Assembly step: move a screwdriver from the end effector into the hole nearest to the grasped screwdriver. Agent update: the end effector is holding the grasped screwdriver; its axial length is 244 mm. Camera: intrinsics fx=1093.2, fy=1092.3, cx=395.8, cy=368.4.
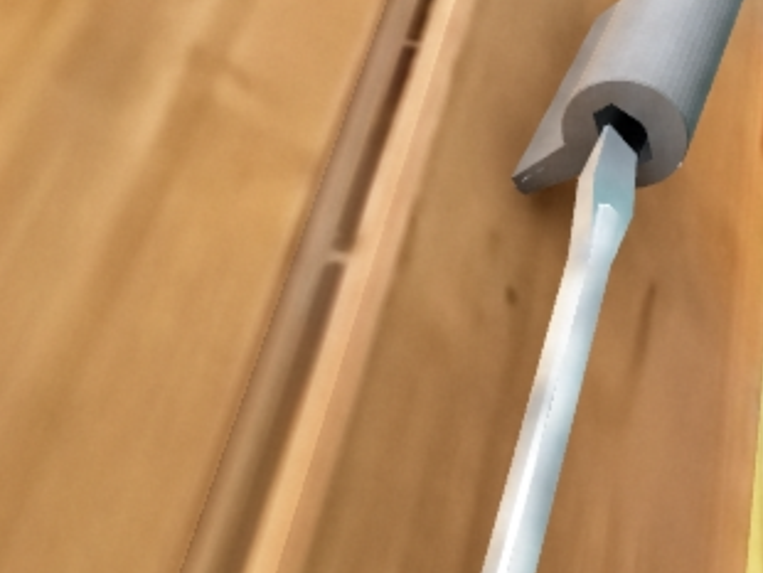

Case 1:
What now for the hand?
Tilt the screwdriver's rear end 7° left and 7° closer to the camera, pivoting on its leading end. Move the screwdriver 1 mm farther from the camera. Then push it straight in.

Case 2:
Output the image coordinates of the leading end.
(620, 140)

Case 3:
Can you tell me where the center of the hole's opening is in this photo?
(623, 136)

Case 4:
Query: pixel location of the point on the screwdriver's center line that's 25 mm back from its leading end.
(588, 263)

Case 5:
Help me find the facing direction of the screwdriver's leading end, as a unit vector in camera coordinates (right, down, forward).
[0.29, -0.80, 0.53]

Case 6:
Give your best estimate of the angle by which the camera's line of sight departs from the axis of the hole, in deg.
36

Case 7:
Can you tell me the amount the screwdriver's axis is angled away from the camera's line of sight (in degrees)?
44

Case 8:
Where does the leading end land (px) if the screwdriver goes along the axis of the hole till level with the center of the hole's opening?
(624, 132)
